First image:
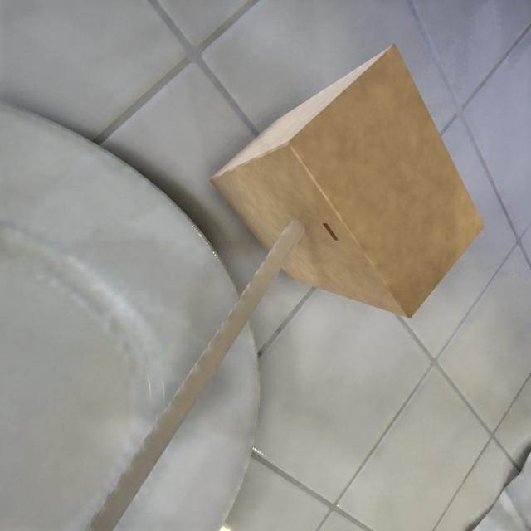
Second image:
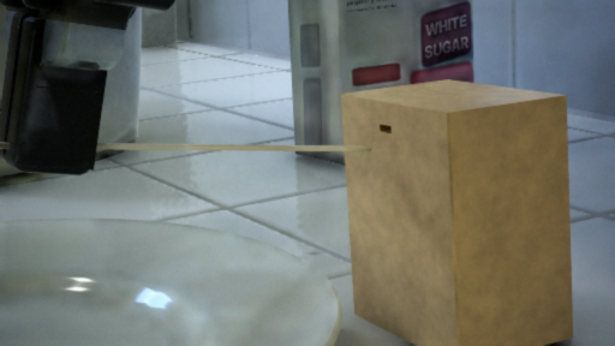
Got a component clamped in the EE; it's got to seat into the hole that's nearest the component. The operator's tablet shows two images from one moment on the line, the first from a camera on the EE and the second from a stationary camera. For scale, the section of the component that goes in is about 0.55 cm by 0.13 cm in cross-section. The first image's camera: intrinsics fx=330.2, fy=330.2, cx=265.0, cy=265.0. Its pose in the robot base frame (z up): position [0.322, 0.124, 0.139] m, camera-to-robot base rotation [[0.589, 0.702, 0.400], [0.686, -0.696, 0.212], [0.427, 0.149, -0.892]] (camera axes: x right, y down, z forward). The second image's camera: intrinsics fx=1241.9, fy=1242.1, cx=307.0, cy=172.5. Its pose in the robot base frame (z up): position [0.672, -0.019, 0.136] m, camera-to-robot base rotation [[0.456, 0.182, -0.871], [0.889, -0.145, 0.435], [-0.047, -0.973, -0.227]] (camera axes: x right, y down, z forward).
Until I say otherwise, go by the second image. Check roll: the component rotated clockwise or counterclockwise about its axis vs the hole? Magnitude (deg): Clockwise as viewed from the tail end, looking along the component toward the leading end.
counterclockwise, 1°
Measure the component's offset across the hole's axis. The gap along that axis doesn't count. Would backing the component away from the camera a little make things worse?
Yes
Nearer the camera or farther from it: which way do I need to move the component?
Nearer the camera.
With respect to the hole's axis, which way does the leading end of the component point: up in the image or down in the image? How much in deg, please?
down, 8°
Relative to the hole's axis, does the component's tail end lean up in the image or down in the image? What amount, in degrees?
up, 8°
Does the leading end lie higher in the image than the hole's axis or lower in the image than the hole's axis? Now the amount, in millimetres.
lower, 5 mm
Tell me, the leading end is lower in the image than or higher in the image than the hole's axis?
lower
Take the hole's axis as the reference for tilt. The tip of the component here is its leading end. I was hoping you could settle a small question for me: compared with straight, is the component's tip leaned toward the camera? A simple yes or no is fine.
No
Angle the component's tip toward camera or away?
toward
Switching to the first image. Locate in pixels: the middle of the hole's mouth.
(330, 231)
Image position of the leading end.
(299, 223)
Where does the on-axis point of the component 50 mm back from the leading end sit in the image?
(194, 381)
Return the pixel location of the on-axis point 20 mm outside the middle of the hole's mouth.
(281, 283)
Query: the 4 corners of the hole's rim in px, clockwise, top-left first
(322, 223), (326, 223), (339, 240), (334, 240)
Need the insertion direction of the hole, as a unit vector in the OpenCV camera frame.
[0.69, -0.70, 0.21]
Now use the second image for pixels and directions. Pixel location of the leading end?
(367, 148)
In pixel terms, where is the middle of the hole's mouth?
(385, 128)
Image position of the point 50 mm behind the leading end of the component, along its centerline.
(222, 147)
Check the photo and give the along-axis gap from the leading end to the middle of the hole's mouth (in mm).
3 mm
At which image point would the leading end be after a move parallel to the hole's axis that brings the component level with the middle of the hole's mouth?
(376, 147)
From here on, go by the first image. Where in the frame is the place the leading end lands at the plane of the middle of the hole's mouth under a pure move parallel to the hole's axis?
(306, 215)
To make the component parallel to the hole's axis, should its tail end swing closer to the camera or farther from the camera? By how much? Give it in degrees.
farther, 6°
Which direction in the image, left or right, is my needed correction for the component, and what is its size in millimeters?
Right, 8 mm
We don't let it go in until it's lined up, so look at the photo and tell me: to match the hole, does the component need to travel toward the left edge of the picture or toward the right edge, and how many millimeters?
Toward the right edge, 8 mm
